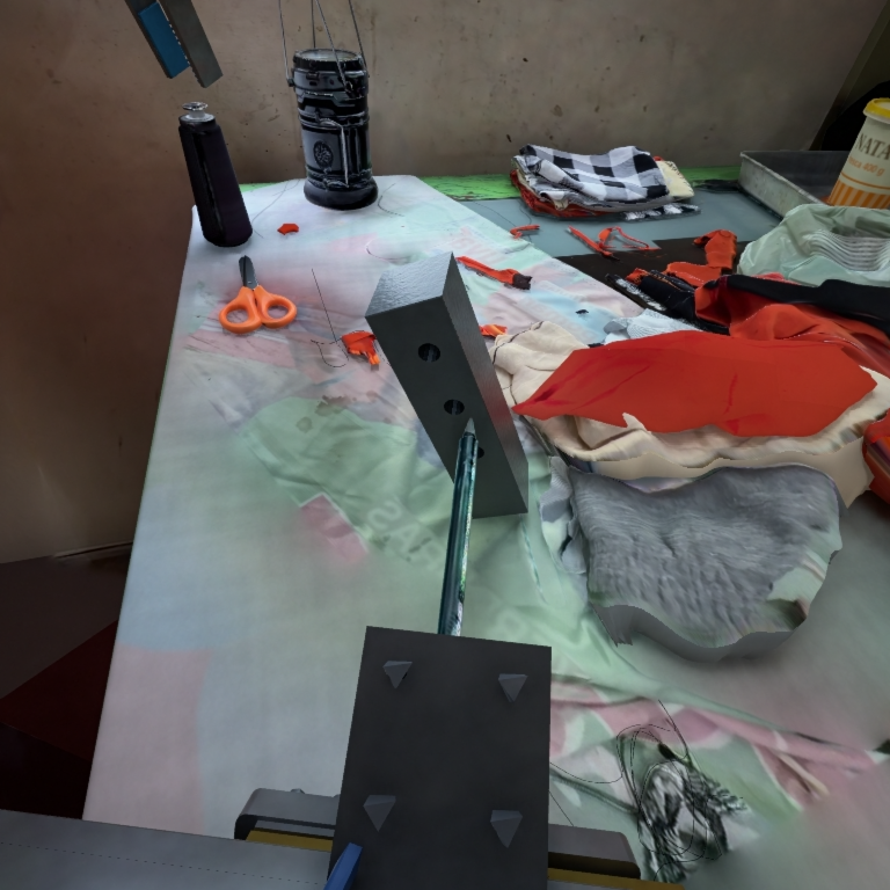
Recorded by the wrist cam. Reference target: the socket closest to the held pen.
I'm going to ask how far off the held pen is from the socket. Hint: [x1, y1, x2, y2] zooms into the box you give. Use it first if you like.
[430, 360, 550, 480]
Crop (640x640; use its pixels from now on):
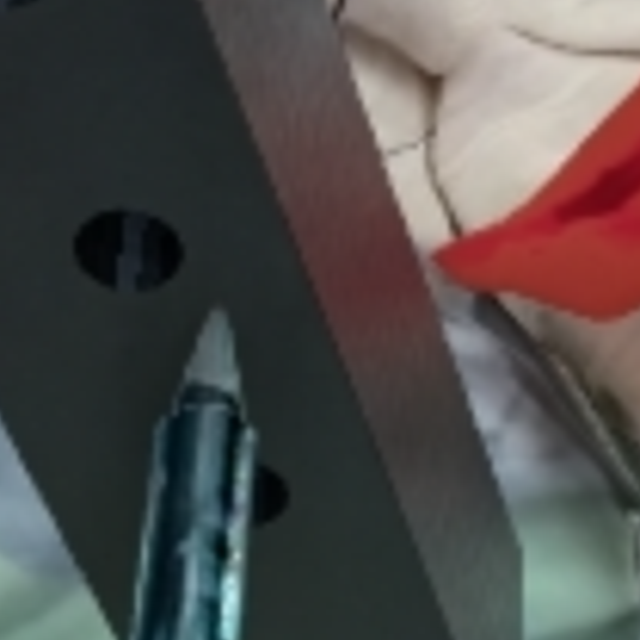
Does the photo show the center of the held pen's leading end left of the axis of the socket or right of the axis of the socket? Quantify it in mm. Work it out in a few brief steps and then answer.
Leading end at (219, 301), socket at (128, 251)
Gap along the axis ≈ 5.6 mm
Pushed straight in, it lands at (224, 258)
Its miss has a component of 96.5 px right
Scale that way ≈ 10.96 px/mm
Offset = 96.5 / 10.96 = 8.8 mm
Final answer: 8.8 mm right
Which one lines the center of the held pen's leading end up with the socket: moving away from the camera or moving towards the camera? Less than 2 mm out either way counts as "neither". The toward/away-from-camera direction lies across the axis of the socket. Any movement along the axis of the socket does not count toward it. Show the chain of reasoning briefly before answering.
Leading end at (219, 301), socket at (128, 251)
Gap along the axis ≈ 5.6 mm
Pushed straight in, it lands at (224, 258)
Its miss has a component of 5.2 px towards the camera
Scale that way ≈ 8.16 px/mm
Offset = 5.2 / 8.16 = 0.6 mm
Final answer: neither
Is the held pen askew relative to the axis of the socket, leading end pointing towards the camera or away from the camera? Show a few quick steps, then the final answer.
If it were straight, the held pen would be seen about 44° from end-on
It's seen about 52° from end-on
Its rear end leans 52 - 44 = 8° away from the camera, so its leading end points towards the camera
Final answer: towards
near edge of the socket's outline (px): (132, 209)
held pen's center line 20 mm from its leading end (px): (200, 485)
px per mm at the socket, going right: 10.9
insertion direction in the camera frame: [0.12, -0.72, 0.68]
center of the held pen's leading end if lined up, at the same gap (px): (121, 293)
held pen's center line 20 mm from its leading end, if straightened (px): (200, 464)
